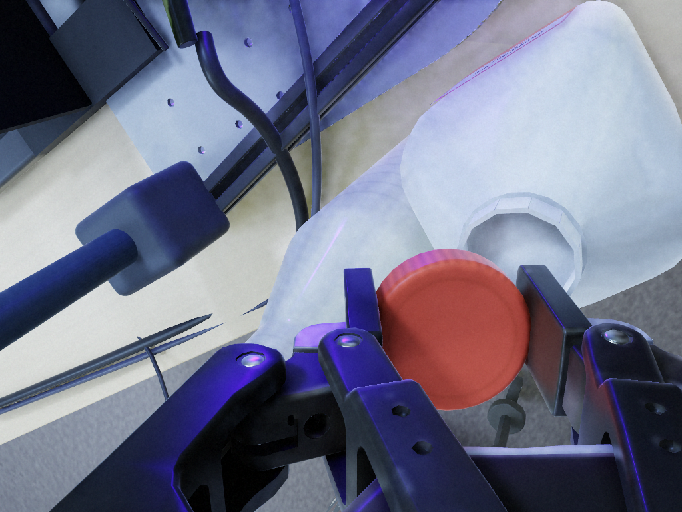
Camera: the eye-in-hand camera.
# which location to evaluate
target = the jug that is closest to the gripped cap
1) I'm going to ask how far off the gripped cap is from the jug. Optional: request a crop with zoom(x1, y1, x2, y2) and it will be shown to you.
zoom(272, 102, 682, 512)
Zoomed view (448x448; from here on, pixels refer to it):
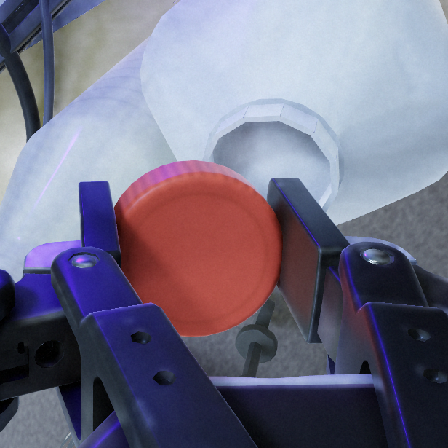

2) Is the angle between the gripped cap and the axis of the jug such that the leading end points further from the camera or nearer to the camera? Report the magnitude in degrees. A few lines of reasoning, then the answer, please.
Leading end at (187, 238)
10 mm back along its center line: (194, 254)
If it were straight, that would be at (177, 259)
The difference has a component of 9.2 px nearer to the camera
At about 3.66 px/mm, that's 9.2 / 3.66 = 2.5 mm
Its back end leans asin(2.5 / 10) = 14° that way, so its leading end points further from the camera
Final answer: Further, 14°

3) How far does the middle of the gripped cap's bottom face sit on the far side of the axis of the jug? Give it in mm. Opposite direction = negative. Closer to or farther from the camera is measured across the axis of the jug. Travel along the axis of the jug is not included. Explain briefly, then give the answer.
Leading end at (187, 238), jug at (266, 178)
Gap along the axis ≈ 21.4 mm
Pushed straight on, it lands at (205, 199)
Its miss has a component of 41.9 px further from the camera
Scale that way ≈ 3.43 px/mm
Offset = 41.9 / 3.43 = 12.2 mm
Final answer: +12.2

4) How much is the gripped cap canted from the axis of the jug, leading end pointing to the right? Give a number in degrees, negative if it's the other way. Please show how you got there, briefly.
Leading end at (187, 238)
10 mm back along its center line: (194, 254)
If it were straight, that would be at (177, 259)
The difference has a component of 14.3 px to the right
At about 4.47 px/mm, that's 14.3 / 4.47 = 3.2 mm
Its back end leans asin(3.2 / 10) = 19° that way, so its leading end points to the left
Final answer: -19
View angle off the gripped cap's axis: 24°
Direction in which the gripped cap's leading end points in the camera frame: [-0.01, -0.27, 0.96]
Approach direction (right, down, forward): [0.36, -0.40, 0.84]
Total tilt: 24°
